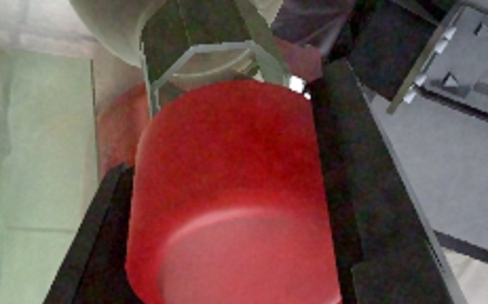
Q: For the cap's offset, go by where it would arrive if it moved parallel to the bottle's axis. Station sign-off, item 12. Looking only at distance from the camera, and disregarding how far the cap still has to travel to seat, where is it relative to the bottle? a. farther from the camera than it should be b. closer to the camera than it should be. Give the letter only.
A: a
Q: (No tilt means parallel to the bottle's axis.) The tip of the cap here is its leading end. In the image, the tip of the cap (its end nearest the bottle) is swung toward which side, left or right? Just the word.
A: right
